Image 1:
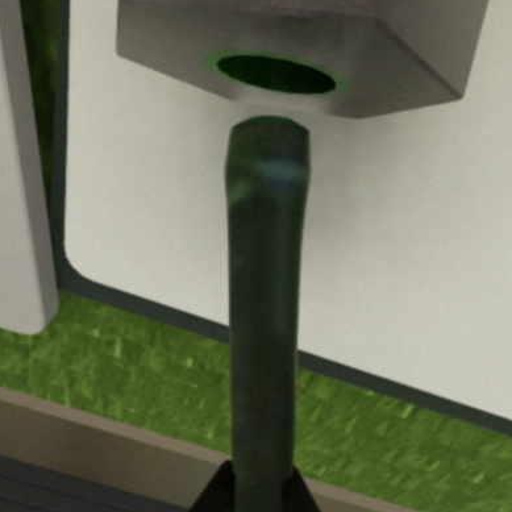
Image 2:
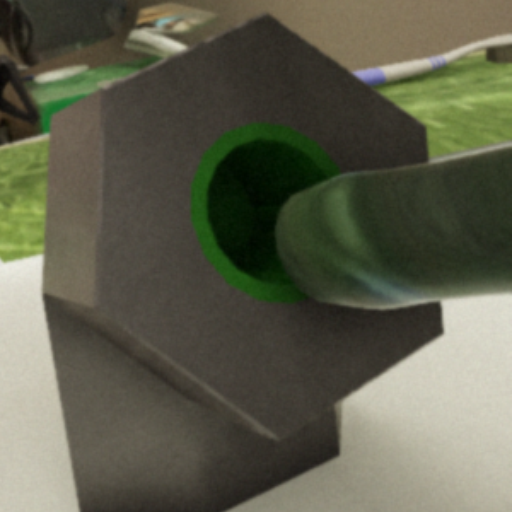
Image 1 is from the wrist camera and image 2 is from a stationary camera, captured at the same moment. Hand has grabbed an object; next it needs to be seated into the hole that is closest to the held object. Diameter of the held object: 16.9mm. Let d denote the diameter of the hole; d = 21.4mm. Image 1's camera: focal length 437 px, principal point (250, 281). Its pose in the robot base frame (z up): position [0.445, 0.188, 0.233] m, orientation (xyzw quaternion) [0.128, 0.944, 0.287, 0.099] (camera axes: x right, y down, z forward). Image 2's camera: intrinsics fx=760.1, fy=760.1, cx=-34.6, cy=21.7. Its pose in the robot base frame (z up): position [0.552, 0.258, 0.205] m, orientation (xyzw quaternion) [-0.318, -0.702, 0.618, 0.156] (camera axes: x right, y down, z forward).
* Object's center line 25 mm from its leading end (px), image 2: (466, 225)
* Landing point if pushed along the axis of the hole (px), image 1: (275, 84)
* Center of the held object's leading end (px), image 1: (269, 120)
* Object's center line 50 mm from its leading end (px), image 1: (262, 369)
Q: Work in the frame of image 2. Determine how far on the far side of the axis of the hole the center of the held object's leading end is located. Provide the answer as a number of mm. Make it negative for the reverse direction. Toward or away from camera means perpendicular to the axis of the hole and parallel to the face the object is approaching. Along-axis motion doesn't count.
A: +1.3
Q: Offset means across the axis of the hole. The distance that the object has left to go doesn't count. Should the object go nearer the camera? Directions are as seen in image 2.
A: Yes
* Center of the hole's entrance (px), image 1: (276, 76)
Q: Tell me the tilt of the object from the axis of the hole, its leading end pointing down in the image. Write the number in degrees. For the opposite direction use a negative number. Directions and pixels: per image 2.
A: +6.2
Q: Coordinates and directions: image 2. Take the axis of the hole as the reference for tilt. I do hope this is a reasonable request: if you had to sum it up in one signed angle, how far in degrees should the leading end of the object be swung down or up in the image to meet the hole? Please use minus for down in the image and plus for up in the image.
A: +6.2°
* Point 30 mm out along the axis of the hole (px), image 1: (247, 241)
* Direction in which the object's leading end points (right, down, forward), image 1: [0.02, -0.99, -0.13]
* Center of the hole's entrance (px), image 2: (273, 210)
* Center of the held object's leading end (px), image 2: (312, 247)
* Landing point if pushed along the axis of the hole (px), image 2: (285, 246)
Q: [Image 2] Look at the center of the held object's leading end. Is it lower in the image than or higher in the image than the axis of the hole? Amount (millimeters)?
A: Lower, 5.3 mm
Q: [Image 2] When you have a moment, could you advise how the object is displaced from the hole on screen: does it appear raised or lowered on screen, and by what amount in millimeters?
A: Lowered, 5.3 mm
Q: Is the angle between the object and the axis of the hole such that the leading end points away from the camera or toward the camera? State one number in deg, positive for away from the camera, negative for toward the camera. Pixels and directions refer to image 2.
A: -7.7
